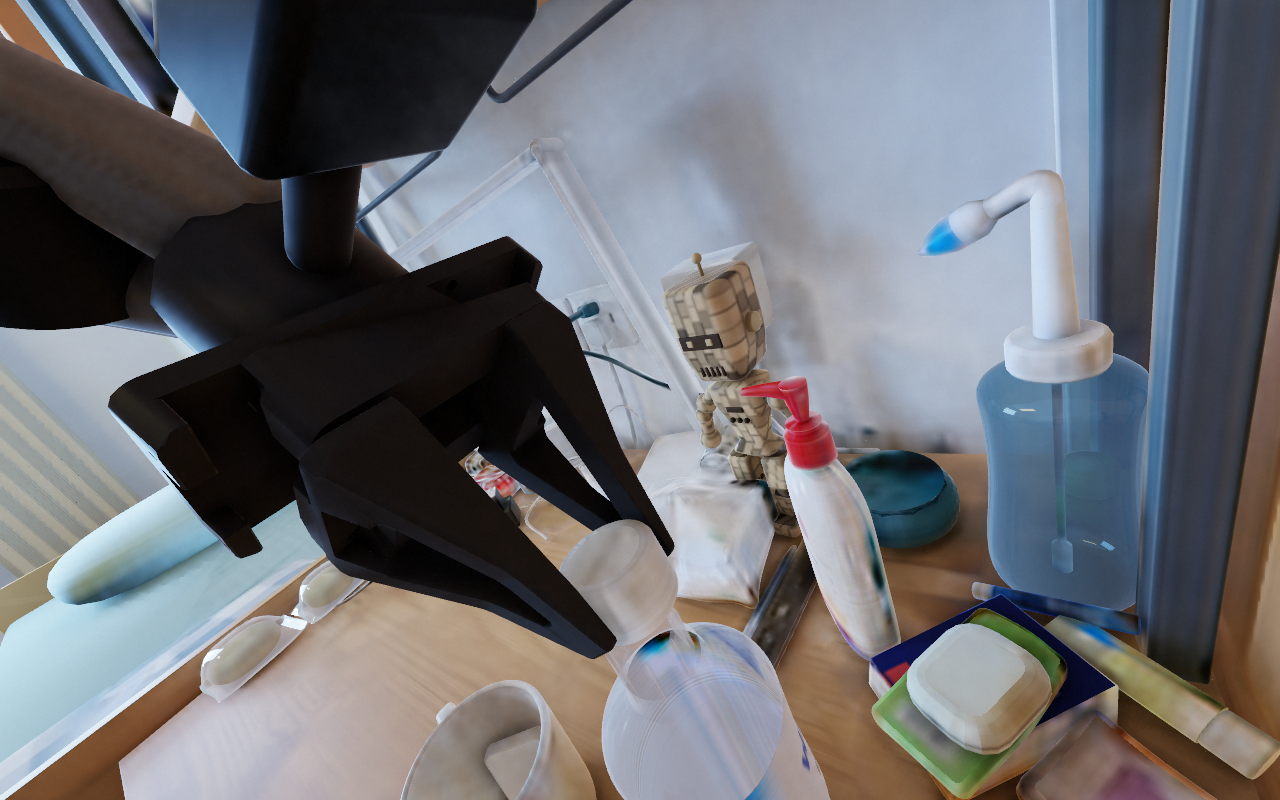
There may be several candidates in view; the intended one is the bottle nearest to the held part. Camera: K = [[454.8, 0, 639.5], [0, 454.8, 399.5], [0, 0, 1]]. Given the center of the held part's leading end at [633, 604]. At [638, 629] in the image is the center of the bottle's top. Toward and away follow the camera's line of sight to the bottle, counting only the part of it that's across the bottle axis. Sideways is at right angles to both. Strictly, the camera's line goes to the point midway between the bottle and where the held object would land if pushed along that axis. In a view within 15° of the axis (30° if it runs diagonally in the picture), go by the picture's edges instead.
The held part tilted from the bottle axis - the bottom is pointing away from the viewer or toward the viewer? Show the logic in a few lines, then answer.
If it were straight, the held part would be seen about 47° from end-on
It's seen about 51° from end-on
Its rear end leans 51 - 47 = 4° away from the viewer, so its bottom points toward the viewer
Final answer: Toward

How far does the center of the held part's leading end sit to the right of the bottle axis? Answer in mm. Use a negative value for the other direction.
2.2

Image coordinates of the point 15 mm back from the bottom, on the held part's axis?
[610, 565]

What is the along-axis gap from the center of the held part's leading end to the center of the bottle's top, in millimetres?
7.8 mm

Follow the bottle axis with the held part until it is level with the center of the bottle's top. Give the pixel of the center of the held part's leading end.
[643, 622]
